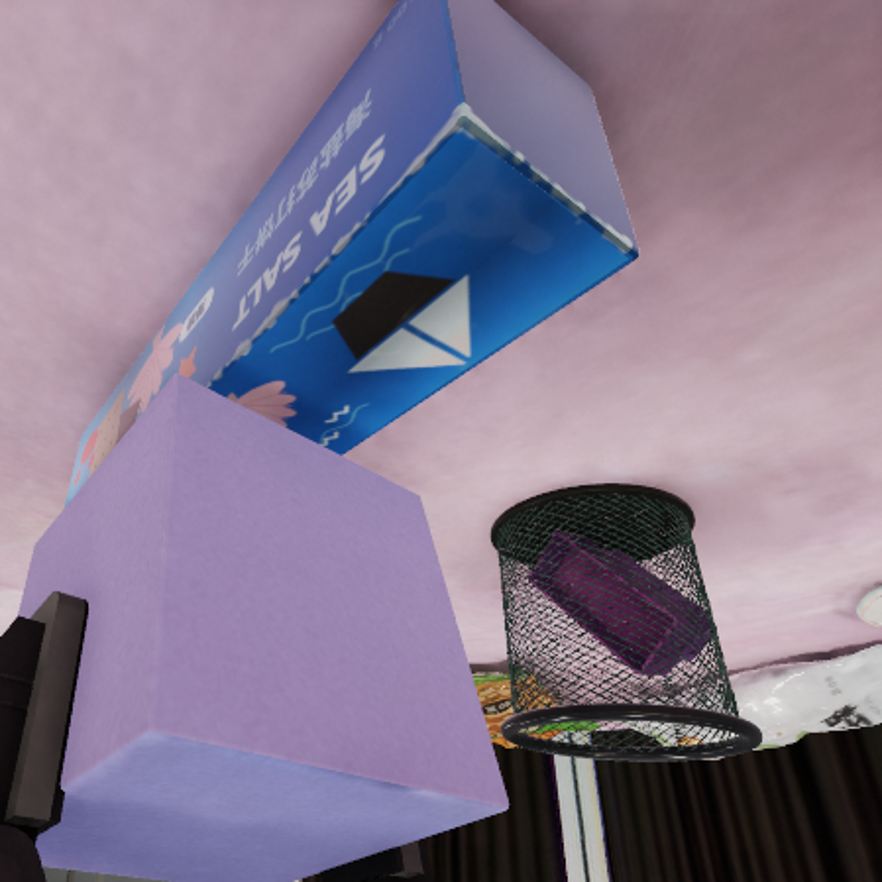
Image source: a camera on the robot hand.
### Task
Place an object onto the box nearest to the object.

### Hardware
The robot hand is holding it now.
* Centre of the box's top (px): (236, 460)
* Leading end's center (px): (223, 520)
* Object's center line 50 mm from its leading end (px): (224, 719)
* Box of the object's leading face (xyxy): [33, 363, 423, 621]
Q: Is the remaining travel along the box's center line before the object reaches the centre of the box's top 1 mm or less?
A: No
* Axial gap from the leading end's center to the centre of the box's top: 24.4 mm
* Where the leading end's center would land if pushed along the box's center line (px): (235, 439)
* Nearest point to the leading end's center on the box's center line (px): (225, 538)
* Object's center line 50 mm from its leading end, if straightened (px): (194, 733)
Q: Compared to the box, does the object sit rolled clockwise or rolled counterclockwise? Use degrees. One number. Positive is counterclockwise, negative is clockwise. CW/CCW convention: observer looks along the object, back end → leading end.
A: -5
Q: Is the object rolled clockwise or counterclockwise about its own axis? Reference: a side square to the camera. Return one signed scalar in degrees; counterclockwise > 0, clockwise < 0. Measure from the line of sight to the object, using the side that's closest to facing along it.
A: -35
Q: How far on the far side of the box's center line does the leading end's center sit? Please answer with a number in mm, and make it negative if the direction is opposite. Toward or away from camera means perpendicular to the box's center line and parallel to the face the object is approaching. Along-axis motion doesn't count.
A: -10.5
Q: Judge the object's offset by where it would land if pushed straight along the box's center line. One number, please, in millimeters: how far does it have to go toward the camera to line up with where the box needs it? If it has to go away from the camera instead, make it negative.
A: -10.5 mm
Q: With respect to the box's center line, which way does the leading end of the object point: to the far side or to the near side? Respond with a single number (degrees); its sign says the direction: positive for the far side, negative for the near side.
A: 13
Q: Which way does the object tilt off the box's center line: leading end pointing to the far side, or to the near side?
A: Far side
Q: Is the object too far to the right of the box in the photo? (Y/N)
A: N
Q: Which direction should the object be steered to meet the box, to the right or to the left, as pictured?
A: It should be steered to the right.
